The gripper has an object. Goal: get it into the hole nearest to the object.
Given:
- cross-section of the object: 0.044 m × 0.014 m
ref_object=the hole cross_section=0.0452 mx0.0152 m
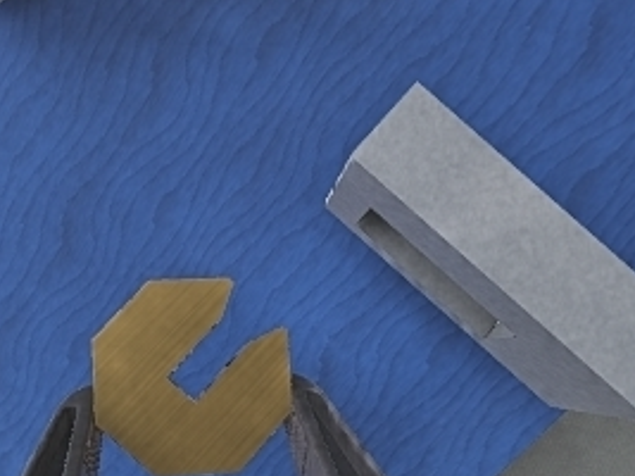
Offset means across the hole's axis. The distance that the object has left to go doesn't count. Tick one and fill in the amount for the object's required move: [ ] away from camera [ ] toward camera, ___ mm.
Away from camera, 3.4 mm

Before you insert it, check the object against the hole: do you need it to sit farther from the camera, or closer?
Farther

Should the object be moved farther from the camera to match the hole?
Yes

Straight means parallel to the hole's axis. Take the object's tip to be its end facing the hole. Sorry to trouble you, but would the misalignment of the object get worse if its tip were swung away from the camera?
Yes

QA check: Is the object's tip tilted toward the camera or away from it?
The tip is tilted 6° away from the camera.

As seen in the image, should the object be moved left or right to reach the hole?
Right
